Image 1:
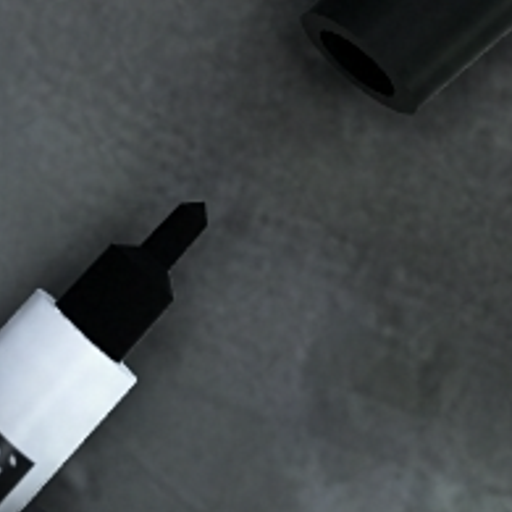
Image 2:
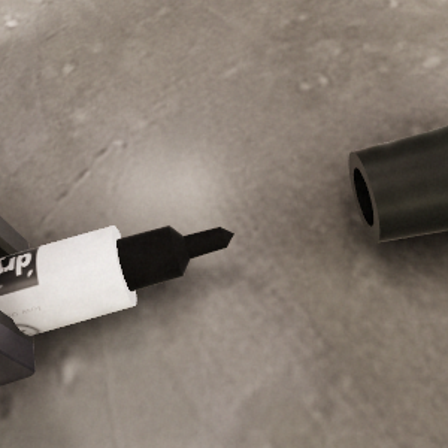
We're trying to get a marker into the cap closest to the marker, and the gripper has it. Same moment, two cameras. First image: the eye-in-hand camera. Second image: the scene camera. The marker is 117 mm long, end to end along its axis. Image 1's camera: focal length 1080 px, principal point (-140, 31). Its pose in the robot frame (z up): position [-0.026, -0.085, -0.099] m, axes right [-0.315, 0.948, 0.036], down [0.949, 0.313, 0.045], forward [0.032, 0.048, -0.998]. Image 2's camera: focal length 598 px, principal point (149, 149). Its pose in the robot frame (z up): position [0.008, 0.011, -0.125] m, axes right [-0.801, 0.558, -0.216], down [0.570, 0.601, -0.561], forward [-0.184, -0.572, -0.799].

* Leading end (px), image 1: (205, 201)
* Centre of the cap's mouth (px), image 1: (356, 62)
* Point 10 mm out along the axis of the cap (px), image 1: (293, 122)
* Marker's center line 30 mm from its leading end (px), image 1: (35, 389)
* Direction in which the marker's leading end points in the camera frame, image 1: [0.67, -0.74, -0.01]
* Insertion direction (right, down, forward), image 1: [0.72, -0.69, -0.02]
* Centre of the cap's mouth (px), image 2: (363, 196)
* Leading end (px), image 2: (234, 233)
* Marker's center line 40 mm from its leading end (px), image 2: (27, 292)
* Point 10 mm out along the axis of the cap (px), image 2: (306, 209)
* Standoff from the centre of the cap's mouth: 0.0234 m
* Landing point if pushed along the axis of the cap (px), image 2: (363, 205)
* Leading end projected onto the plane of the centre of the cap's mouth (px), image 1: (350, 64)
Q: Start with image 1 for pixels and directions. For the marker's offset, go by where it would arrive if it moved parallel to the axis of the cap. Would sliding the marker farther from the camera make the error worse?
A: Yes
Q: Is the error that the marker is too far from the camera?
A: Yes
